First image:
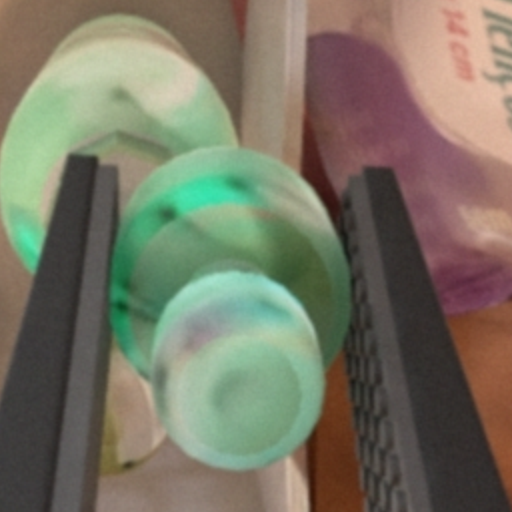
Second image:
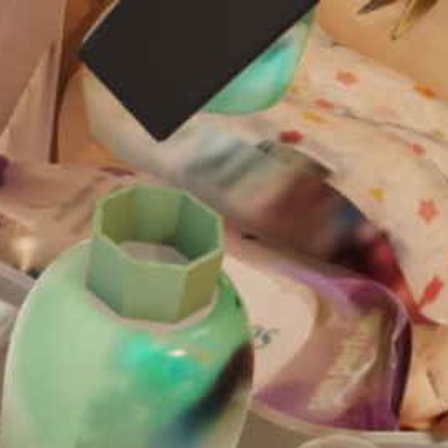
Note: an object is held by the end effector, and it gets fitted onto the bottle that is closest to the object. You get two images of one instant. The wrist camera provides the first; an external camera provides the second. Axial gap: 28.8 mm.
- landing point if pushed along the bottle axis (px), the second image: [181, 183]
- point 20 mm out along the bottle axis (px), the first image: [122, 254]
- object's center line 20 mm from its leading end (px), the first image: [230, 310]
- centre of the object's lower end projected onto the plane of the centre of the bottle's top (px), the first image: [207, 207]
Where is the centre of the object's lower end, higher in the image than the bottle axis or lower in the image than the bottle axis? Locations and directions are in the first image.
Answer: higher
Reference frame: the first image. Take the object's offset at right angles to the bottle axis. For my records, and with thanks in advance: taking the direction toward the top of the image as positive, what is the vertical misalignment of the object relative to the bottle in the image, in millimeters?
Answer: +2.4 mm
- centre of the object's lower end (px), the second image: [207, 60]
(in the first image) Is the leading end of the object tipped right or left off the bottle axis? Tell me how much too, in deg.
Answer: 4 degrees right
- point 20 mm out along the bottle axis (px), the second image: [177, 140]
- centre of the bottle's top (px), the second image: [160, 224]
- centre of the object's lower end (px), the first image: [224, 254]
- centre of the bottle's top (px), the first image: [121, 221]
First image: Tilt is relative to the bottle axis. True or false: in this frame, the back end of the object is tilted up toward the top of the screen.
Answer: False
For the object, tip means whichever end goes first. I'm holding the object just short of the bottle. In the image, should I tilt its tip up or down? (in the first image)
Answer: Down
